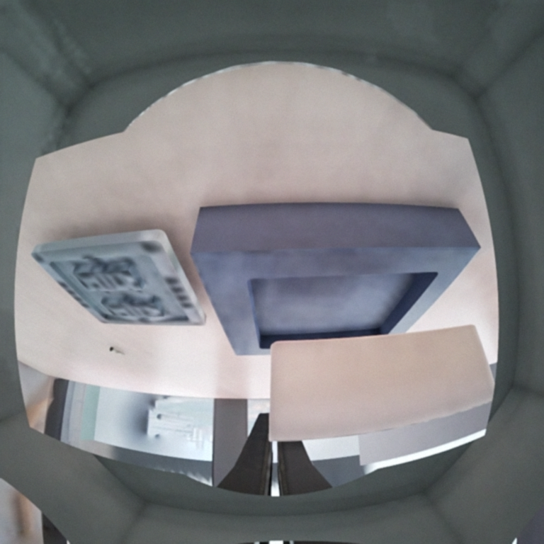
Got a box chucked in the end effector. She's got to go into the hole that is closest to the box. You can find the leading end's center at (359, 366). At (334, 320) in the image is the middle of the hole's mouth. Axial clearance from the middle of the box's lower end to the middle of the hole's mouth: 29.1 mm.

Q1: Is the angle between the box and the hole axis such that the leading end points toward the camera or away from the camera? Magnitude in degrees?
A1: Away, 1°
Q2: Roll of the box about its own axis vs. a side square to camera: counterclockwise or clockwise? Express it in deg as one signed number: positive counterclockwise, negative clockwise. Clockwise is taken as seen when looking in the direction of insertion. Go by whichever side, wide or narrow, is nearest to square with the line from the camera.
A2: -18
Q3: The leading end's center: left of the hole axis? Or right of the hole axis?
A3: Right
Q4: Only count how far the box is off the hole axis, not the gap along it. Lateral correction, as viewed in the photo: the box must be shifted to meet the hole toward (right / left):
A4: Left
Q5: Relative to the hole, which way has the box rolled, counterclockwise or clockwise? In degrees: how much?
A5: 0°
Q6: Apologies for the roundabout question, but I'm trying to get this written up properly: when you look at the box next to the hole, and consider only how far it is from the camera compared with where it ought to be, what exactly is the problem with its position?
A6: It's too close to the camera
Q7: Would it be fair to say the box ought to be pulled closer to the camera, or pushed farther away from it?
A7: pushed
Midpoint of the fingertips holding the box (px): (274, 420)
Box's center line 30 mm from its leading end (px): (366, 427)
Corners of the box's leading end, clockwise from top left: (270, 340), (477, 322), (401, 377), (274, 388)
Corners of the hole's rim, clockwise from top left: (246, 278), (440, 271), (381, 341), (259, 349)
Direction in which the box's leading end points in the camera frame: [-0.01, -0.81, 0.58]
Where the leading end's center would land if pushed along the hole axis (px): (350, 313)
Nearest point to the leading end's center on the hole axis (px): (341, 371)
